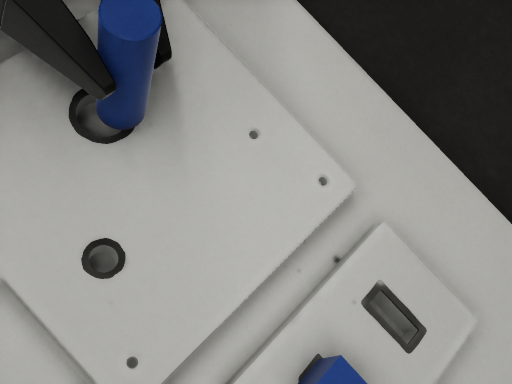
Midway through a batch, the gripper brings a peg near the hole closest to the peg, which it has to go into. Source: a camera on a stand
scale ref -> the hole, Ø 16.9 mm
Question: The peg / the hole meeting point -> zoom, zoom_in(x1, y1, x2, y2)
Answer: zoom_in(0, 0, 200, 200)
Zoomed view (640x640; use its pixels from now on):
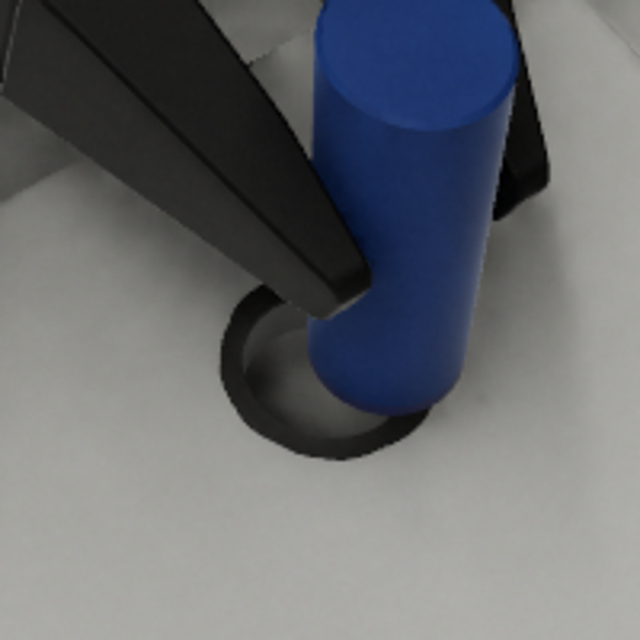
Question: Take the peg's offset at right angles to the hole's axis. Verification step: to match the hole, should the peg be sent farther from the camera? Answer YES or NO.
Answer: NO
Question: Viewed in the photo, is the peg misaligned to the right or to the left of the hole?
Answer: Right
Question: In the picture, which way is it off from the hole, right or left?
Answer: right
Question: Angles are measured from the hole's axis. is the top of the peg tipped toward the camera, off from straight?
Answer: no
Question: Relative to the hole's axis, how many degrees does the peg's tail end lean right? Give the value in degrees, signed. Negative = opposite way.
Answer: -2
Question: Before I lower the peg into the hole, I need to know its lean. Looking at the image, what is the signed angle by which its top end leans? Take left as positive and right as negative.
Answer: 2°
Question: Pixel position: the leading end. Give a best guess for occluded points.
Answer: [387, 349]
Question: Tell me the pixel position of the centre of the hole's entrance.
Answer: [328, 363]
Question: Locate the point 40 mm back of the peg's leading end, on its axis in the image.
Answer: [412, 114]
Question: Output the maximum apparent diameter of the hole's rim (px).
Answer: 171 px
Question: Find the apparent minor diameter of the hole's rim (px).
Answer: 145 px
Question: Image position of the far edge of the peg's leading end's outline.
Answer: [397, 283]
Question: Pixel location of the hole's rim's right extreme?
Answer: [412, 378]
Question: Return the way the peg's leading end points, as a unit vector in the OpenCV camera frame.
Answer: [-0.27, 0.37, 0.89]
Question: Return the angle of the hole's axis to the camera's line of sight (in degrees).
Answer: 28°
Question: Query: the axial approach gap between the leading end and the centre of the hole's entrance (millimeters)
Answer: 1.4 mm
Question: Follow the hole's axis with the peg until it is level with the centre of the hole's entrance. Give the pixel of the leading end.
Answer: [385, 355]
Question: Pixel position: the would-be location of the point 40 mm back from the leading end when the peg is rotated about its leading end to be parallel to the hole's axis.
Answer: [428, 128]
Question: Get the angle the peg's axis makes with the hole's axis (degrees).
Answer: 3°
